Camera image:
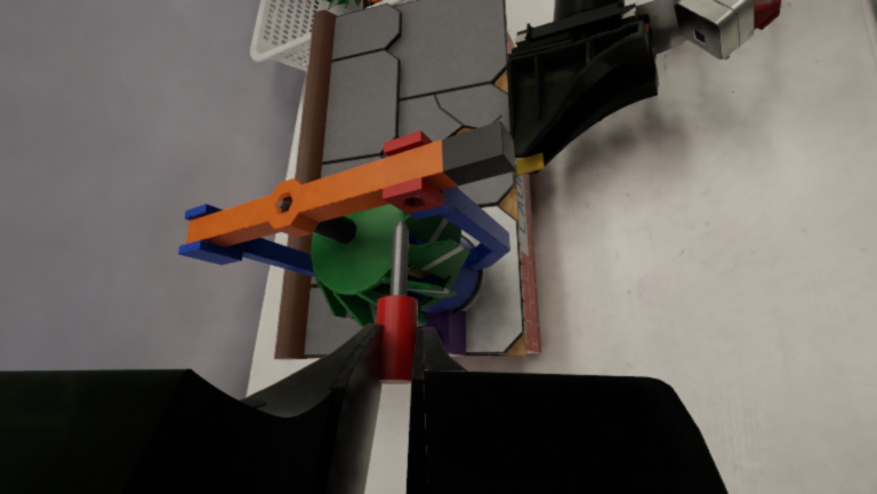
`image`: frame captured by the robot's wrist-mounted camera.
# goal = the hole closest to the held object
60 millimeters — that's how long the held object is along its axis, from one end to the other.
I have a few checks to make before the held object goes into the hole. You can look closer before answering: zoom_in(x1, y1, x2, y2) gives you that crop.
zoom_in(330, 170, 460, 300)
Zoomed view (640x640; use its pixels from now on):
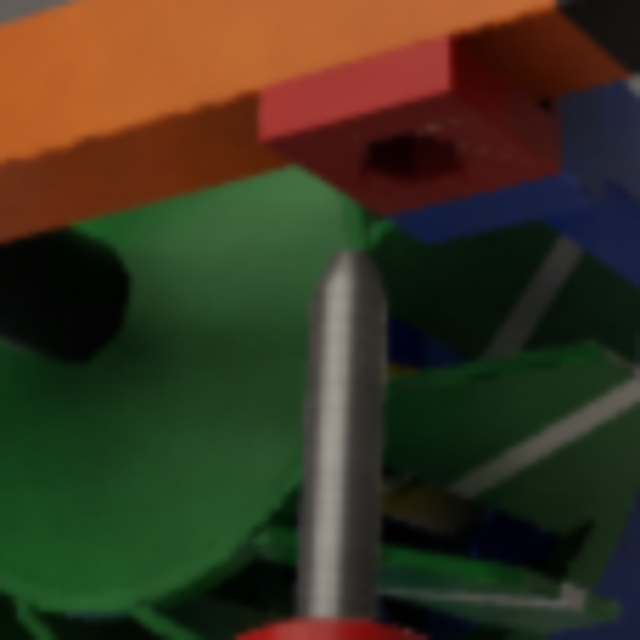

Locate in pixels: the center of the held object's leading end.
(351, 256)

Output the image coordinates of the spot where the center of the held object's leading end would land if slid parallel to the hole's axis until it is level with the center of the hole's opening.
(351, 153)

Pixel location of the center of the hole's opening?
(411, 158)

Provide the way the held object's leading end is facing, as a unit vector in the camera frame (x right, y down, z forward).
[0.00, -0.91, 0.41]

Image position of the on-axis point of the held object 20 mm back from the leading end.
(341, 492)

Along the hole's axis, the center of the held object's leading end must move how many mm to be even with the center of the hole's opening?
8.8 mm

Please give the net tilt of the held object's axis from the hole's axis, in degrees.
6
